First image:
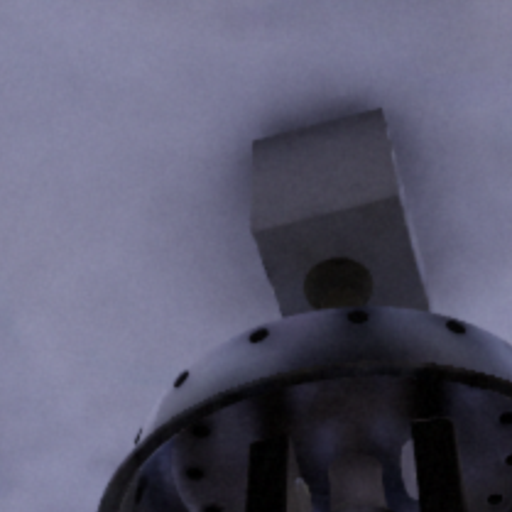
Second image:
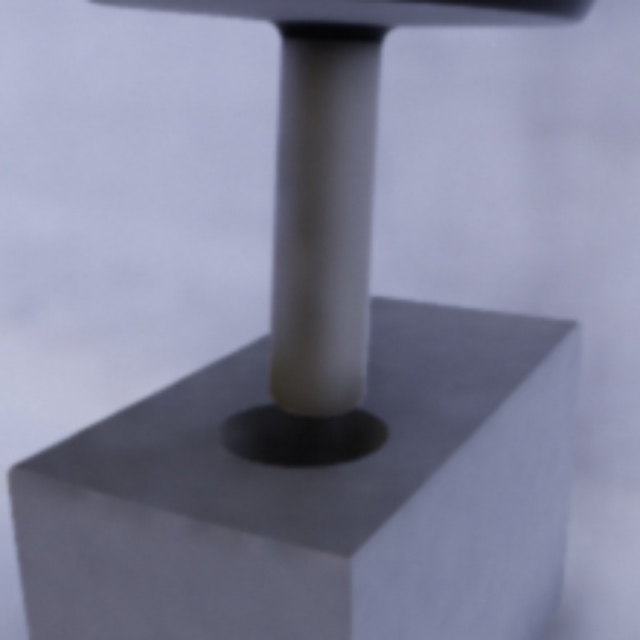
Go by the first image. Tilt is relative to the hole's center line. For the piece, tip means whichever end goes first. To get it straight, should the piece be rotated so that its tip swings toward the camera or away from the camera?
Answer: Away from the camera
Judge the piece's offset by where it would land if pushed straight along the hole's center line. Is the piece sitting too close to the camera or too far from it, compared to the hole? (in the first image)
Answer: Too far
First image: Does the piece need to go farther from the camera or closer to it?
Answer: Closer to the camera, by 2 mm.
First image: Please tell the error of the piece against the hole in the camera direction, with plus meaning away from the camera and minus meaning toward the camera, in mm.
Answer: +2 mm
